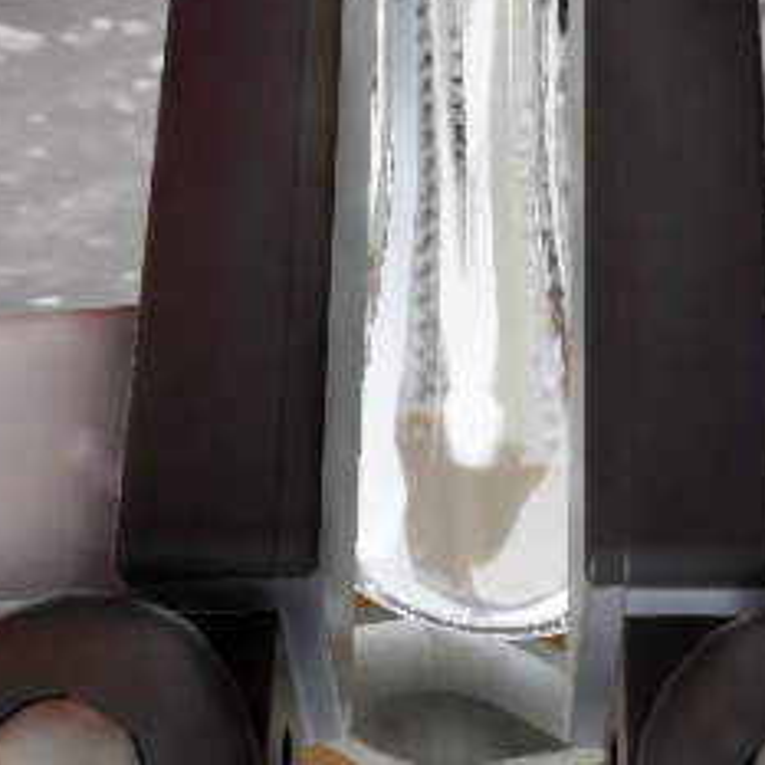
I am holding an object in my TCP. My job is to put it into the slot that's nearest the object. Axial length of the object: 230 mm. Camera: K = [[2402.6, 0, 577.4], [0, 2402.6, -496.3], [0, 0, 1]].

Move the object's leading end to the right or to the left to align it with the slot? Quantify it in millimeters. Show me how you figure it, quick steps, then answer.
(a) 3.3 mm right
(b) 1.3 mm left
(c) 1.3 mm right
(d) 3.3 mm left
Leading end at (472, 611), slot at (434, 691)
Gap along the axis ≈ 1.4 mm
Pushed straight in, it lands at (473, 618)
Its miss has a component of 47.3 px to the right
Scale that way ≈ 14.36 px/mm
Offset = 47.3 / 14.36 = 3.3 mm
So: d
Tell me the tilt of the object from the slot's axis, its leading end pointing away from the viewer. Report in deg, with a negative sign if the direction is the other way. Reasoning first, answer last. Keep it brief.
Leading end at (472, 611)
50 mm back along its center line: (464, 264)
If it were straight, that would be at (438, 270)
The difference has a component of 2.3 px away from the viewer
At about 16.67 px/mm, that's 2.3 / 16.67 = 0.1 mm
Its rear end leans asin(0.1 / 50) = 0° that way
So: 0
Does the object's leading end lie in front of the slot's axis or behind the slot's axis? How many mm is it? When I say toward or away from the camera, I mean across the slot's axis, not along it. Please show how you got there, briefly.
Leading end at (472, 611), slot at (434, 691)
Gap along the axis ≈ 1.4 mm
Pushed straight in, it lands at (473, 618)
Its miss has a component of 65.2 px away from the viewer
Scale that way ≈ 14.83 px/mm
Offset = 65.2 / 14.83 = 4.4 mm
So: behind, 4.4 mm
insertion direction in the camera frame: [0.01, 0.71, 0.71]
